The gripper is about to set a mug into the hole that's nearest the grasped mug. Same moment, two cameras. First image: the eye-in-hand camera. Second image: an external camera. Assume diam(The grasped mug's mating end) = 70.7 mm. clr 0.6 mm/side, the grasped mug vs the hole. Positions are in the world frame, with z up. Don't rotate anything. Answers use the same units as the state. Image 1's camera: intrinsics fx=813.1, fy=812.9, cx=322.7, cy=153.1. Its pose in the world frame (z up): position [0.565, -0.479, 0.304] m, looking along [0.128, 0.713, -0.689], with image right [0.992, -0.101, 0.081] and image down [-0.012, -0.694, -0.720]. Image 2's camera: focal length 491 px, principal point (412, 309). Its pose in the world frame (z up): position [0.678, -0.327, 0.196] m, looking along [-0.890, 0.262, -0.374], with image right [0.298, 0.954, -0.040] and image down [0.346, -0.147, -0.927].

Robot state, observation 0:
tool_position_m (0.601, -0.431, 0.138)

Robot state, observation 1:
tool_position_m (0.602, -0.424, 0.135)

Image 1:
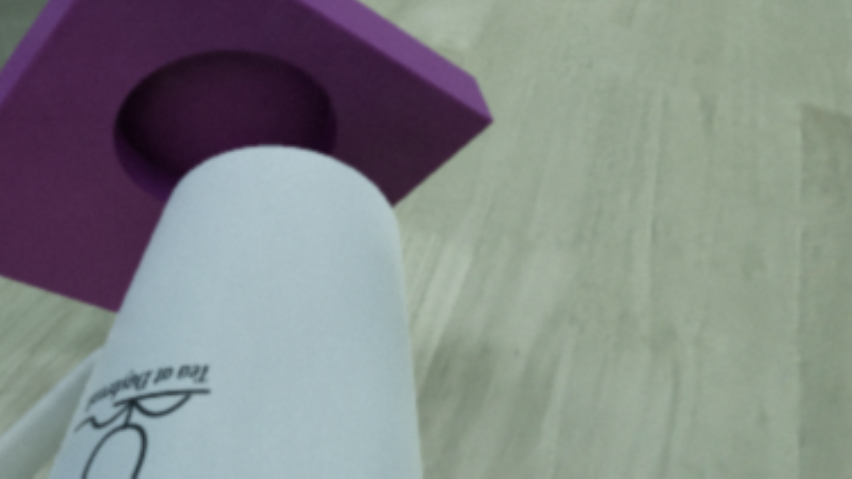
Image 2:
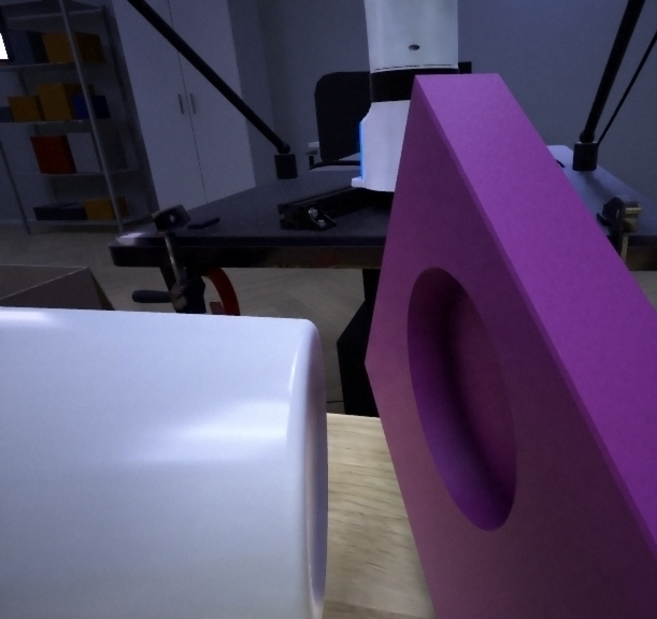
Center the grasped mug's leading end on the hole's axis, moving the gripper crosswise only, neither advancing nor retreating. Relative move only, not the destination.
(-0.015, -0.001, 0.002)

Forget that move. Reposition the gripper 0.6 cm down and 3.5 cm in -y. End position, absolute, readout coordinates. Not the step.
(0.602, -0.459, 0.129)

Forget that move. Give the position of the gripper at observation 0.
(0.601, -0.431, 0.138)
